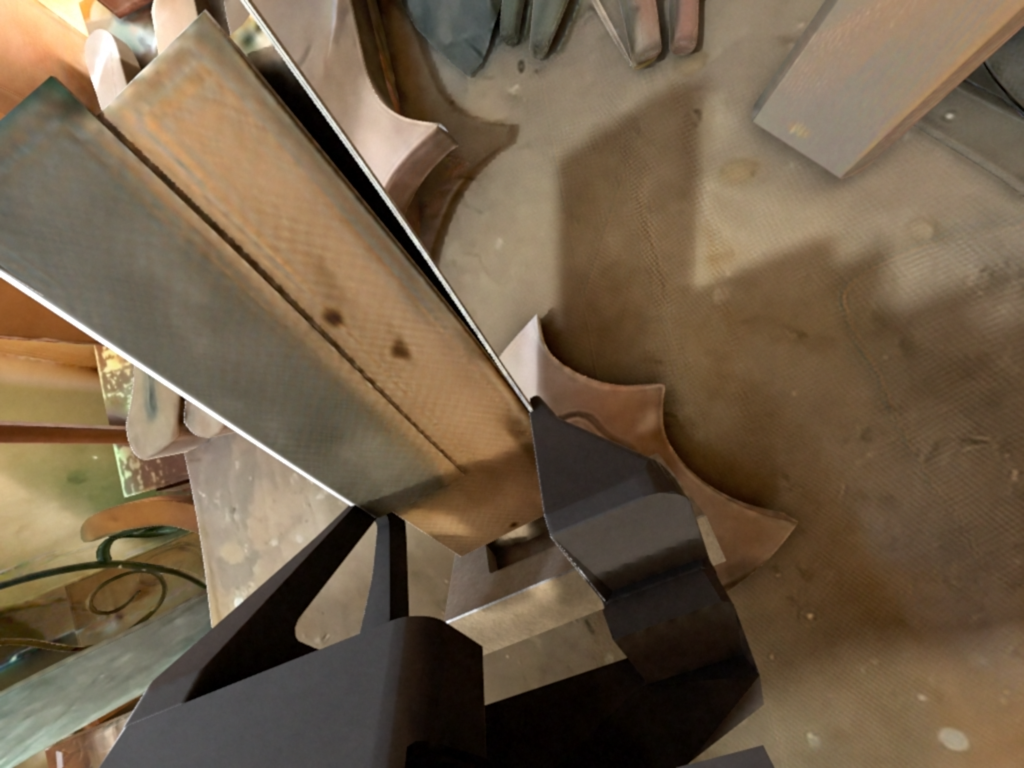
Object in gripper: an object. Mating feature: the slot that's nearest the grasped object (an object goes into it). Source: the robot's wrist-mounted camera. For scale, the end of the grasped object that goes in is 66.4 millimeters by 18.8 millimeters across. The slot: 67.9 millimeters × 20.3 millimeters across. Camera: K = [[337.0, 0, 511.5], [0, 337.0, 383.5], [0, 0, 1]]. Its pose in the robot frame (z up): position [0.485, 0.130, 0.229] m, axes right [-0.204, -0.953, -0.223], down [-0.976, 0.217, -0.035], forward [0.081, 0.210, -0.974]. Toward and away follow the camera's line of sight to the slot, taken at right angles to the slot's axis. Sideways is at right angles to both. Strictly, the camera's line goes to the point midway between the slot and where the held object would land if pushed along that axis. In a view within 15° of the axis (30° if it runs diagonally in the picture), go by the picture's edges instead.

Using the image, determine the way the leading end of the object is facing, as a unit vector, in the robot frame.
[-0.71, -0.21, -0.67]

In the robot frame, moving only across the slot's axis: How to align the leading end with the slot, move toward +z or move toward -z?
-z

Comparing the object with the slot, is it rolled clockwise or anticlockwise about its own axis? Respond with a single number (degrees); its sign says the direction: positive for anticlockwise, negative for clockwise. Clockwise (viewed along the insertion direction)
1.1

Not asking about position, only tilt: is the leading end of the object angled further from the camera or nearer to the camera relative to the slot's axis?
Further

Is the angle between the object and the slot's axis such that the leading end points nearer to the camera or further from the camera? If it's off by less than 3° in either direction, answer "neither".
Further

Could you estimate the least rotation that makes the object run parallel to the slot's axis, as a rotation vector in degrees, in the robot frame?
[-3, 15, -1]

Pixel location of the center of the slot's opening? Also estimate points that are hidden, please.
(547, 530)

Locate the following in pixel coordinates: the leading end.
(516, 510)

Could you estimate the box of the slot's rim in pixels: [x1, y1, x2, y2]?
[485, 490, 620, 572]

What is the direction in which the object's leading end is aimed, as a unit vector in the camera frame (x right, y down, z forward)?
[0.49, 0.67, 0.55]

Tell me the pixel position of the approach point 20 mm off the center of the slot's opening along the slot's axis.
(526, 500)

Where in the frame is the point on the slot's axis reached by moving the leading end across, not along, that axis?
(526, 501)

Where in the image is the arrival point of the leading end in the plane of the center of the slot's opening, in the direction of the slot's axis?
(536, 539)

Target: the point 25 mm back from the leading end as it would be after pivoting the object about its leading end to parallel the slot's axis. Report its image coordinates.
(486, 468)
